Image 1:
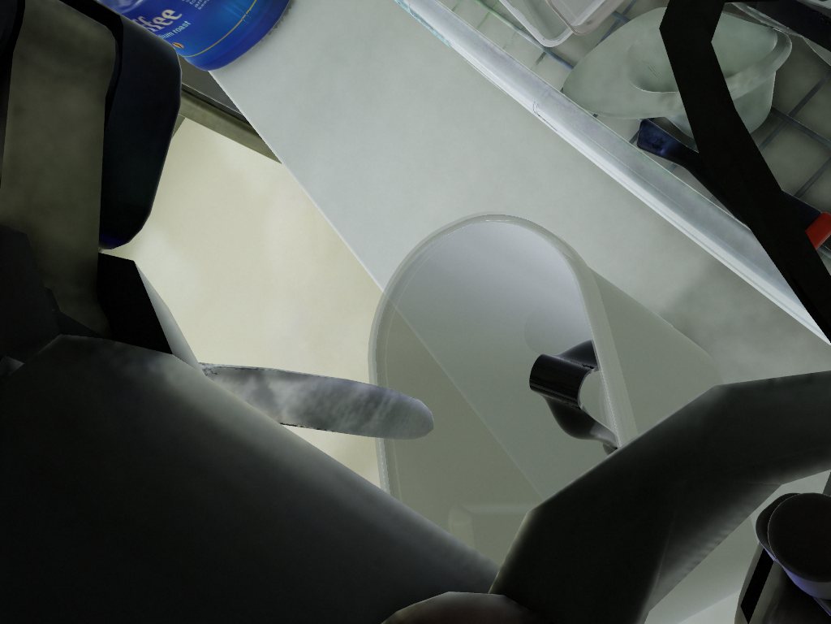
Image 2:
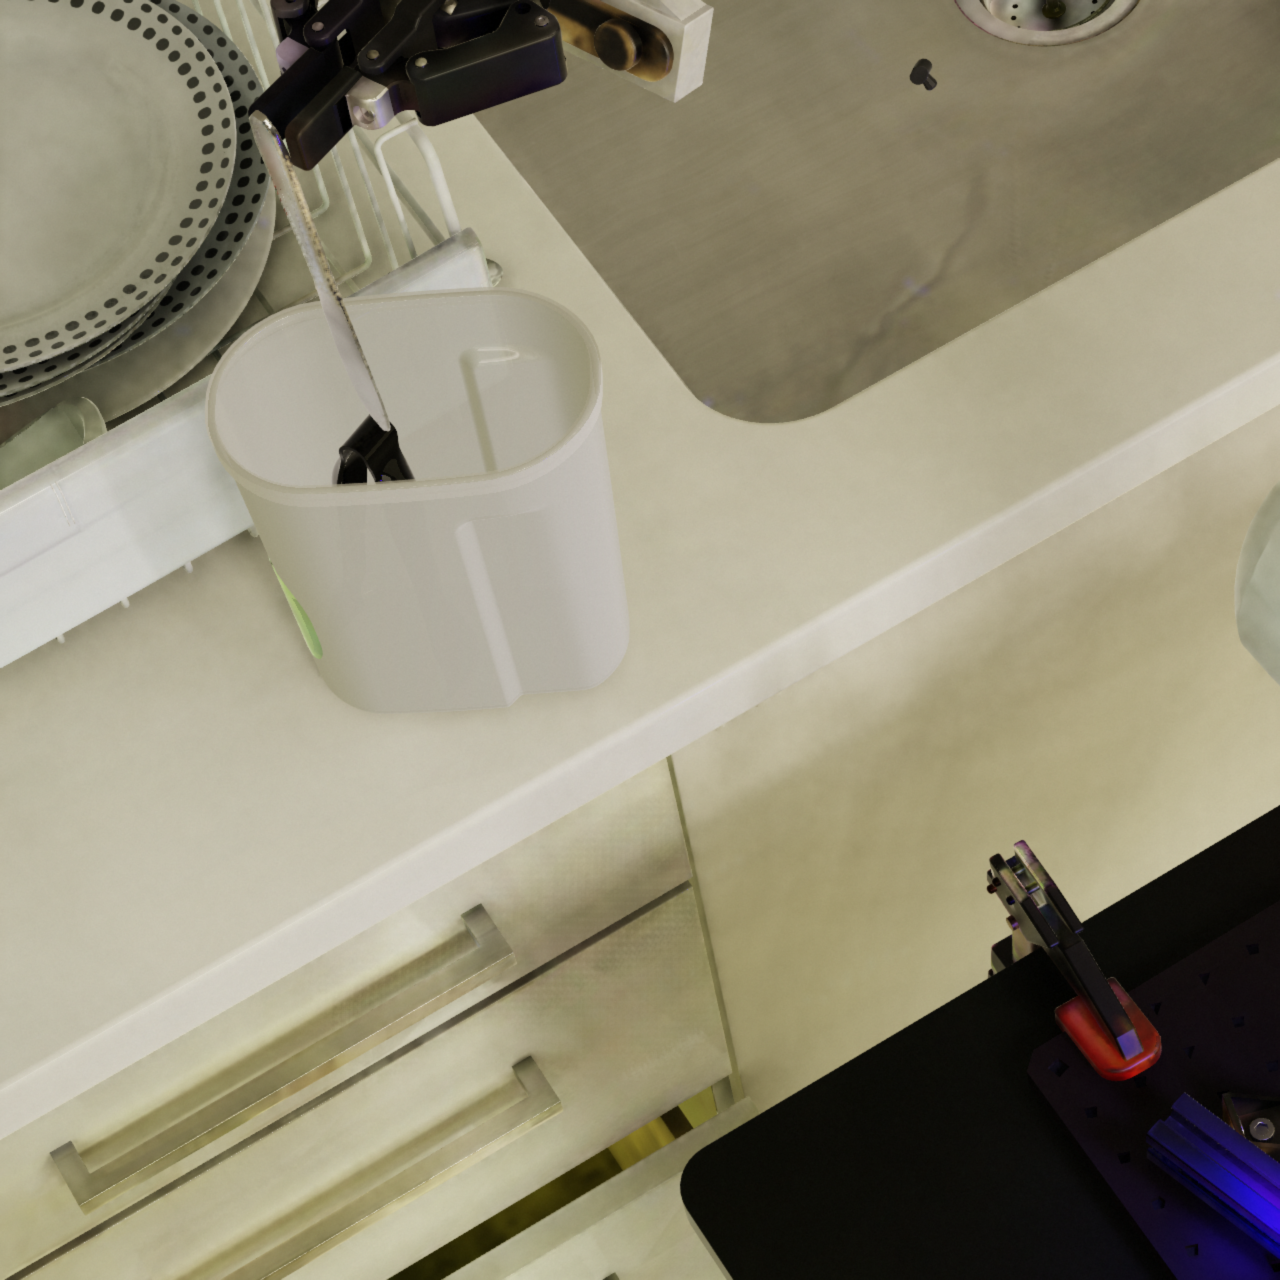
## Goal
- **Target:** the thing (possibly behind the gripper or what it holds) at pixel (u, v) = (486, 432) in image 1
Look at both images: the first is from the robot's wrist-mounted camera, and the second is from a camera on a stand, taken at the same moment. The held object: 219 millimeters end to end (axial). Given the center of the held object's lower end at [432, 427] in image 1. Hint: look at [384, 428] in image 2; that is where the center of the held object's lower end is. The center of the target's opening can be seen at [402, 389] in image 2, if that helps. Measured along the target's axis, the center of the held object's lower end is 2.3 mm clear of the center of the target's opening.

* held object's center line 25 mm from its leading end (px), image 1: [385, 420]
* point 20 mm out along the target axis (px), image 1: [454, 427]
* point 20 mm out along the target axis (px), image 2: [394, 361]
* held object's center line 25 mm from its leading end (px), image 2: [371, 397]
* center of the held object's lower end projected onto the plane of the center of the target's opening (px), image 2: [385, 431]
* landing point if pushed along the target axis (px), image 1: [435, 428]

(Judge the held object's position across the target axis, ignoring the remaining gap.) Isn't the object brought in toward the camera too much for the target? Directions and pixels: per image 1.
No

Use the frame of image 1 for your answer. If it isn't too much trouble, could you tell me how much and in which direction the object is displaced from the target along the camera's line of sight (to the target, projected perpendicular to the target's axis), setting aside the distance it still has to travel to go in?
22 mm away from the camera

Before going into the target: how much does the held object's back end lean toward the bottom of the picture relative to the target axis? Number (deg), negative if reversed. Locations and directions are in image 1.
0

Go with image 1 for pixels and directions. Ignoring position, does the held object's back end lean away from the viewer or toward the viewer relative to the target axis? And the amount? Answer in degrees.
5° away

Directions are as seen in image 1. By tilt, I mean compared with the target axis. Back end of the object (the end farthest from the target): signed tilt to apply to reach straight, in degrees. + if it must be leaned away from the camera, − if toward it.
-5°

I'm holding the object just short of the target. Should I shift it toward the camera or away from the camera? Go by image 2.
I should shift it away from the camera.

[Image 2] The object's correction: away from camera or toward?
Away from the camera.
